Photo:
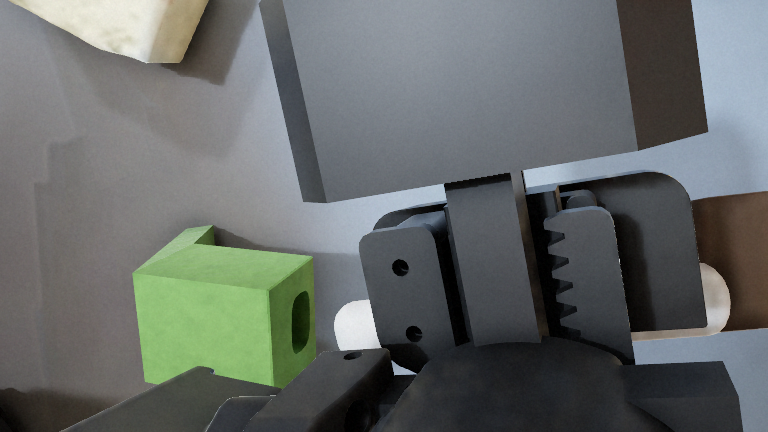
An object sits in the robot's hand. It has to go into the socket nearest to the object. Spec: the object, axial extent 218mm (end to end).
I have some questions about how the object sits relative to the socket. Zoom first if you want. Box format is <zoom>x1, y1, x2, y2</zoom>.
<zoom>250, 250, 410, 410</zoom>
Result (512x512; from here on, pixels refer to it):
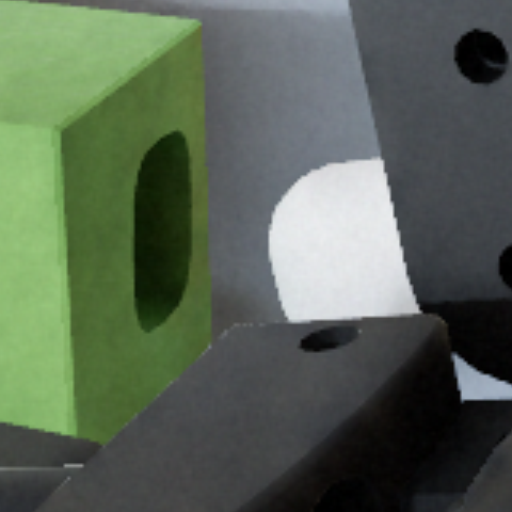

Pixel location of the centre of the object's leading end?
(280, 267)

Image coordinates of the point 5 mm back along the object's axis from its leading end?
(323, 263)

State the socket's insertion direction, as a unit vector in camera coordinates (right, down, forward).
[-0.95, -0.08, 0.29]

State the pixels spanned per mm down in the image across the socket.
9.7

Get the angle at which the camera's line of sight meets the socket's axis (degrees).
66

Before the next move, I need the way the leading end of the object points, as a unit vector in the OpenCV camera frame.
[-0.93, 0.15, 0.33]

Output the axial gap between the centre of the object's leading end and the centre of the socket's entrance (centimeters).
1.11

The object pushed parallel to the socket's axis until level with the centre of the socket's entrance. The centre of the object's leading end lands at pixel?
(184, 253)

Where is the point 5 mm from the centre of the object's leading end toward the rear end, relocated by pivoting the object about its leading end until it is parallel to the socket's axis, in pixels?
(324, 273)

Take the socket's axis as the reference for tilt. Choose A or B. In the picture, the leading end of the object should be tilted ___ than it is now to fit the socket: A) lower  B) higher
B

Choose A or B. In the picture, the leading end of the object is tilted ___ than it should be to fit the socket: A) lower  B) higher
A

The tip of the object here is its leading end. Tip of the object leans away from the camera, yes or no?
Yes

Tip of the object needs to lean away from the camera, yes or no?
No

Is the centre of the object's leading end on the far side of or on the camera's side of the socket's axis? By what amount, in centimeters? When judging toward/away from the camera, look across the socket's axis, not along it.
0.68 cm to the far side

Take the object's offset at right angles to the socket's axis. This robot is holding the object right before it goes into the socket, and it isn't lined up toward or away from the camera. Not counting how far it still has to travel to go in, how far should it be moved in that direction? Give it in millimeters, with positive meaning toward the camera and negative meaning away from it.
+6.8 mm
